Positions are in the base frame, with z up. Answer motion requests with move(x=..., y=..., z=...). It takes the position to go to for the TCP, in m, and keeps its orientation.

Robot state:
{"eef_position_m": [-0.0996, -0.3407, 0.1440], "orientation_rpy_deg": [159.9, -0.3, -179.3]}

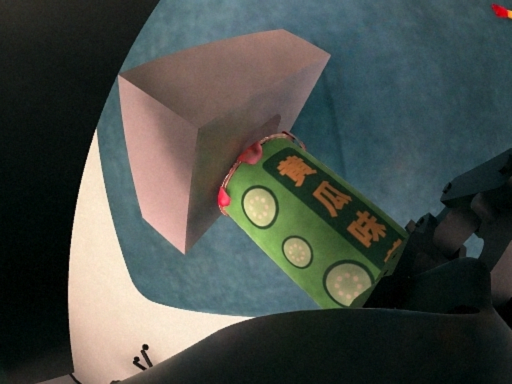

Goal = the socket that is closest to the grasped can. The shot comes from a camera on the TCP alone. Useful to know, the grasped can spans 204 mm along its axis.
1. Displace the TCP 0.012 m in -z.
move(x=-0.0996, y=-0.3407, z=0.1320)
